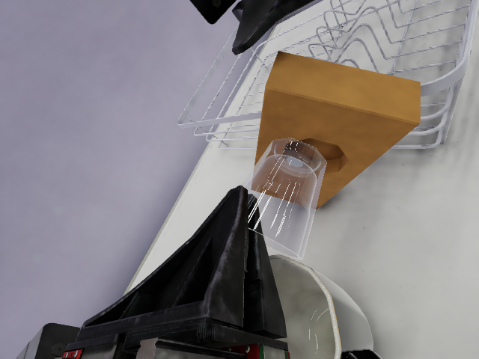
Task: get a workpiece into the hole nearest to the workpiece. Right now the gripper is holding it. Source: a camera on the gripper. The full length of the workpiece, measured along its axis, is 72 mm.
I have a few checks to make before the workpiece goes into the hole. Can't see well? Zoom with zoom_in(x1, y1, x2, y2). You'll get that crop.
zoom_in(220, 80, 420, 280)
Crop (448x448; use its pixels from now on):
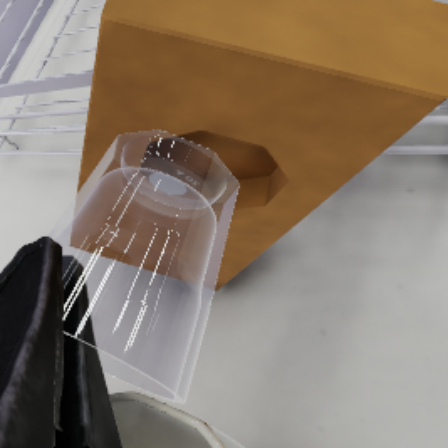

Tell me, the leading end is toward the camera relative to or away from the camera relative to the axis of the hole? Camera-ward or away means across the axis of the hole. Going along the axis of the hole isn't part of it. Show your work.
Leading end at (172, 169), hole at (209, 175)
Gap along the axis ≈ 5.5 mm
Pushed straight in, it lands at (175, 157)
Its miss has a component of 11.9 px toward the camera
Scale that way ≈ 1.51 px/mm
Offset = 11.9 / 1.51 = 7.9 mm
Final answer: Toward

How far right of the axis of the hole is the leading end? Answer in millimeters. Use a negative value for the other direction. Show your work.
Leading end at (172, 169), hole at (209, 175)
Gap along the axis ≈ 5.5 mm
Pushed straight in, it lands at (175, 157)
Its miss has a component of 36.6 px left
Scale that way ≈ 2.83 px/mm
Offset = 36.6 / 2.83 = 12.9 mm
Final answer: -12.9

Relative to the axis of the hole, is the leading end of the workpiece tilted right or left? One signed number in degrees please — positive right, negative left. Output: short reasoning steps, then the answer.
Leading end at (172, 169)
50 mm back along its center line: (115, 293)
If it were straight, that would be at (139, 299)
The difference has a component of 25.0 px left
At about 3.13 px/mm, that's 25.0 / 3.13 = 8.0 mm
Its tail end leans asin(8.0 / 50) = 9° that way, so its leading end points right
Final answer: +9

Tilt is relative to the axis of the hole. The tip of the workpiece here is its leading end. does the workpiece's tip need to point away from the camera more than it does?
yes

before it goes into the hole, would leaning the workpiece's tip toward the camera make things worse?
yes
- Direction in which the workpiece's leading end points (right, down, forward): [0.45, -0.85, 0.28]
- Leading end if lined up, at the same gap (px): (206, 188)
